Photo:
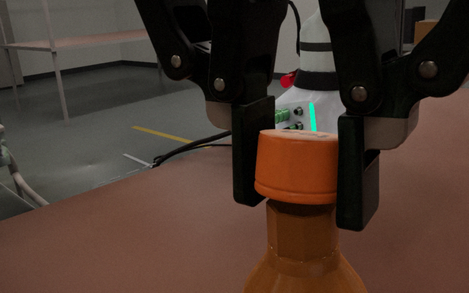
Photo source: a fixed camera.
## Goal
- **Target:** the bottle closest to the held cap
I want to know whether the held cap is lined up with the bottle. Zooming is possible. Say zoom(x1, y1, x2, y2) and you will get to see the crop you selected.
zoom(230, 120, 360, 250)
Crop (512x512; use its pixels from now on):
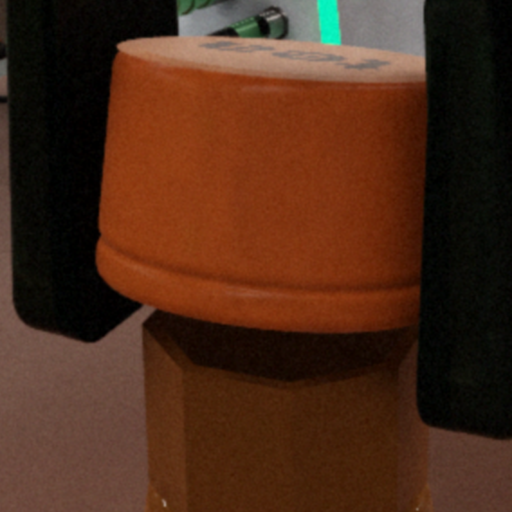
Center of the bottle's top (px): [283, 321]
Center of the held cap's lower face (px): [269, 287]
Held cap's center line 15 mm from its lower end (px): [282, 121]
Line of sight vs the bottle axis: 64°
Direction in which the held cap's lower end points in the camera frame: [-0.06, 0.99, 0.15]
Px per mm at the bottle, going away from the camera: 4.9
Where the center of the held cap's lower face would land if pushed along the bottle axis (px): [270, 333]
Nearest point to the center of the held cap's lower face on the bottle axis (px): [283, 276]
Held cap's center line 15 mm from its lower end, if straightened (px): [266, 129]
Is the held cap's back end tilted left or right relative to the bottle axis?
Right
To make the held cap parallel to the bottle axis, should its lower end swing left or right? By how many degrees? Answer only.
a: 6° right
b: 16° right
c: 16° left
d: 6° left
a
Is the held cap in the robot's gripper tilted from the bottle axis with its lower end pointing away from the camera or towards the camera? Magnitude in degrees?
11° towards
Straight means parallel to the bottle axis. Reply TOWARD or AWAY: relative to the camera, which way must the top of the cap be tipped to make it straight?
TOWARD
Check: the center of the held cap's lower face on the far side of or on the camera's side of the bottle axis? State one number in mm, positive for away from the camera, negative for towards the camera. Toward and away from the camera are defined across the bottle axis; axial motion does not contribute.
-2.3
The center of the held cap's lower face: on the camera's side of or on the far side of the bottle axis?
Camera's side
